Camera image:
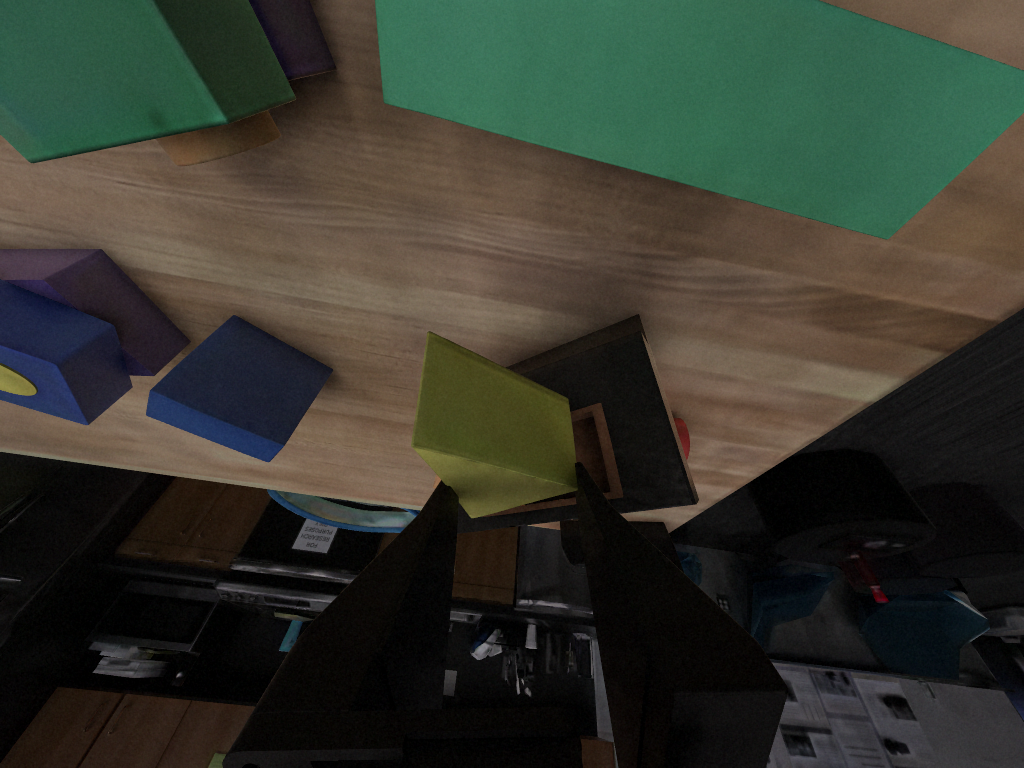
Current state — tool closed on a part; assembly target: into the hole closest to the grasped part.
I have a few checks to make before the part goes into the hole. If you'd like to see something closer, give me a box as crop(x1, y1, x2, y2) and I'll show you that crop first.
crop(290, 250, 670, 630)
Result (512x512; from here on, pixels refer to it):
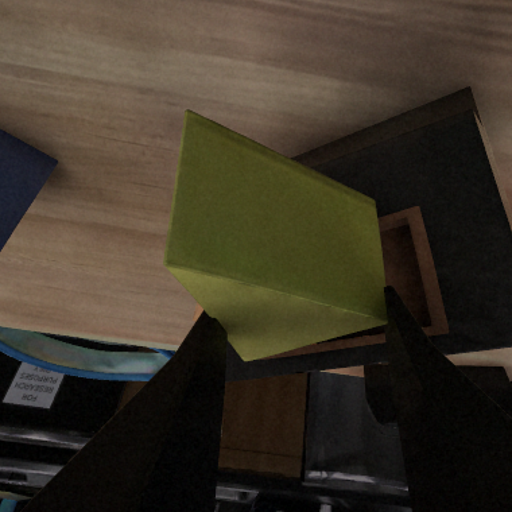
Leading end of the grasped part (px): (307, 287)
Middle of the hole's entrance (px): (333, 287)
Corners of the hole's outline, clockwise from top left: (256, 258), (407, 217), (433, 326), (267, 351)
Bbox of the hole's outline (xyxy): [256, 217, 433, 351]
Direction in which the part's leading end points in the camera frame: [0.75, 0.33, 0.57]
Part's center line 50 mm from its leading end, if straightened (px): (214, 286)
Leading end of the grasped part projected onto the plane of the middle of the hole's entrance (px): (340, 288)
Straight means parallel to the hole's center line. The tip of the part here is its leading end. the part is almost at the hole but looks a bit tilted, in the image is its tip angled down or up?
its tip is angled down.
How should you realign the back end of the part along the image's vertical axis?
Tilt it down
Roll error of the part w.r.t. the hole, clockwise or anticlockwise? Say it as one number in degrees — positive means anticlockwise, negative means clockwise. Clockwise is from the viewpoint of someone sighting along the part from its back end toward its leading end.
3
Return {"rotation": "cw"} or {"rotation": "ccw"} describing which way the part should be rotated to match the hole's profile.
{"rotation": "cw"}
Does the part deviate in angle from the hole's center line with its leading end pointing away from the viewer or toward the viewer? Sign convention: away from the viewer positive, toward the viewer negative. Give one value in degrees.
-19
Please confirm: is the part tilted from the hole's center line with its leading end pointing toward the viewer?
Yes
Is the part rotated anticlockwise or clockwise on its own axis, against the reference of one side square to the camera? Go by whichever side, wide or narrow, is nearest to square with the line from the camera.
Anticlockwise
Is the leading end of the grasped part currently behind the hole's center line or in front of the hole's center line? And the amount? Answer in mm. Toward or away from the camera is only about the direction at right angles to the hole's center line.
In front, 3 mm
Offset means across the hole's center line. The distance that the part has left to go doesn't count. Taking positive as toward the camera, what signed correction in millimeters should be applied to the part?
-3 mm
